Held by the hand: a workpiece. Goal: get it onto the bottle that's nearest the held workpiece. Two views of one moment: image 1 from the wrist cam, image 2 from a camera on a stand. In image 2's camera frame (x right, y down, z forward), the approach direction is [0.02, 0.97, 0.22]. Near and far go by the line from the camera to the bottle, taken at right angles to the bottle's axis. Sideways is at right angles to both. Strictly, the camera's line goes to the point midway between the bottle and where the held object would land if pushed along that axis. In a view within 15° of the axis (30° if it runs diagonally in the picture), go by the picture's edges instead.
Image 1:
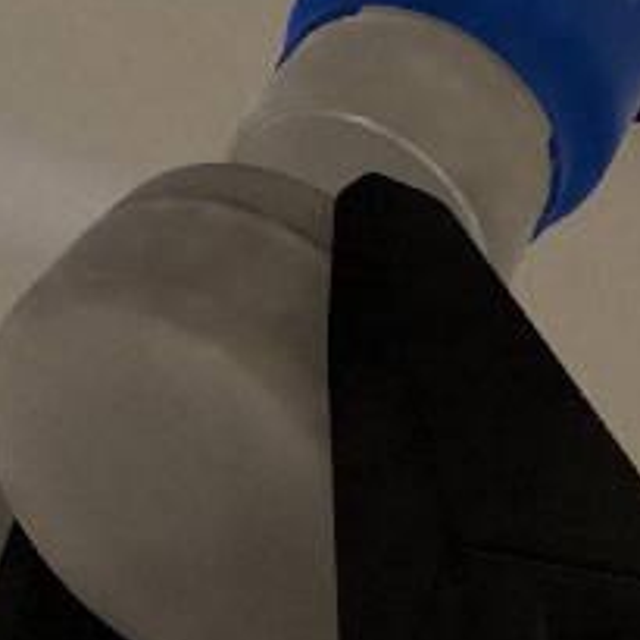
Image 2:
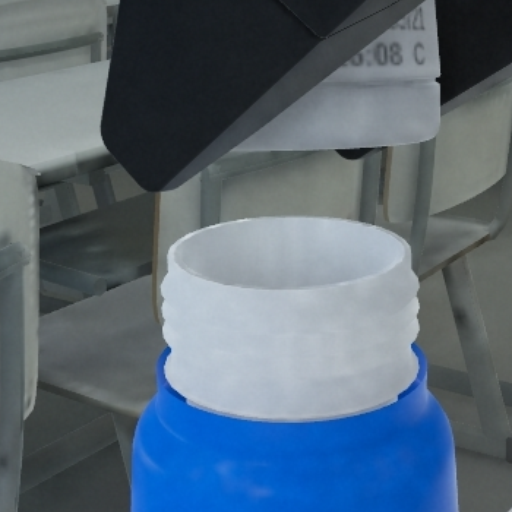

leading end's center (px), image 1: [272, 346]
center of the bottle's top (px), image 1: [351, 228]
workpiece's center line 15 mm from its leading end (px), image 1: [193, 453]
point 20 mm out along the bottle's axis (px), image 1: [261, 366]
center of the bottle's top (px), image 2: [288, 250]
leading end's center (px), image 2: [279, 140]
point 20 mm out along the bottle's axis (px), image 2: [286, 103]
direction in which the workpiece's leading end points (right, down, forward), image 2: [0.02, 1.00, 0.06]
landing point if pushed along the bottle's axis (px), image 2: [282, 256]
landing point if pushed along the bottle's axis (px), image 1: [341, 241]
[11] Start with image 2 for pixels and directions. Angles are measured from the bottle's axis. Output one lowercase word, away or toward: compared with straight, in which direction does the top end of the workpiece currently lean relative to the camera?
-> away
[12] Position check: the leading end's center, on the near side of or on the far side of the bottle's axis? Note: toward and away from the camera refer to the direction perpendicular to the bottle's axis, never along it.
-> near side
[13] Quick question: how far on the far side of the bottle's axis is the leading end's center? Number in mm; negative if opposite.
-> -2.5
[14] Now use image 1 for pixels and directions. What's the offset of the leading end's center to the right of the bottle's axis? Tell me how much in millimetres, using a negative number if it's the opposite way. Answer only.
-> -0.2
